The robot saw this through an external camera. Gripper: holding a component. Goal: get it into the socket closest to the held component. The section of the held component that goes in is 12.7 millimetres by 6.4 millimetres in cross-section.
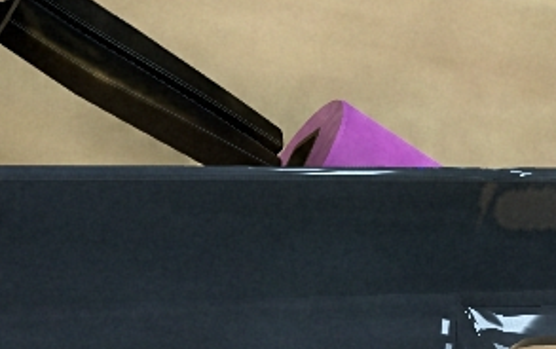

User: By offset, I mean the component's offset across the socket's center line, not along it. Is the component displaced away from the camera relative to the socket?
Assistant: Yes
